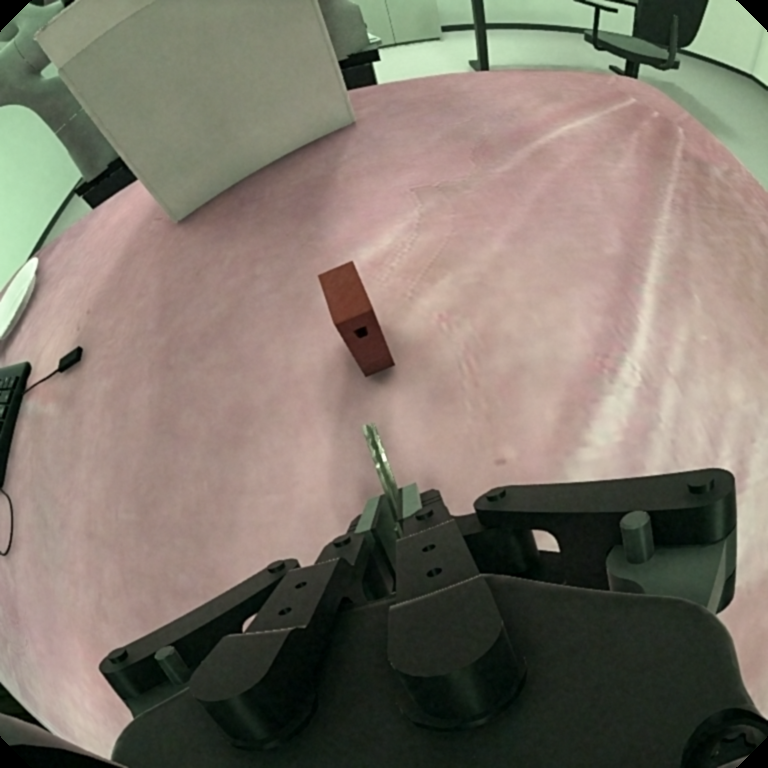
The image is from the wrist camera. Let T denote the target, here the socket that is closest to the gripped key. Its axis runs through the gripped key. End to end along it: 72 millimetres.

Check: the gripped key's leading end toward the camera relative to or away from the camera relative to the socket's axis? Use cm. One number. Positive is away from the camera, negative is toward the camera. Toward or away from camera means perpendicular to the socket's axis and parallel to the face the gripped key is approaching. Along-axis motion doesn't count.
0.90
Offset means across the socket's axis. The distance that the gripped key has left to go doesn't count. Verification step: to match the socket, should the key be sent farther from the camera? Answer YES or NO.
NO
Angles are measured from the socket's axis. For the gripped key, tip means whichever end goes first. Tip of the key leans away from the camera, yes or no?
No
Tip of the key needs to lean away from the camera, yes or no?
Yes
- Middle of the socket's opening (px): [361, 332]
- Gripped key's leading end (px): [368, 424]
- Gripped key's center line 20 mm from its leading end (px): [385, 472]
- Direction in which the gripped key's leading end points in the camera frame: [-0.33, -0.87, 0.35]
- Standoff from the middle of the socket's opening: 3.56 cm
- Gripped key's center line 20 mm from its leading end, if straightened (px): [385, 471]
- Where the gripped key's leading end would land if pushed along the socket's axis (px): [343, 351]
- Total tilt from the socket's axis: 5°
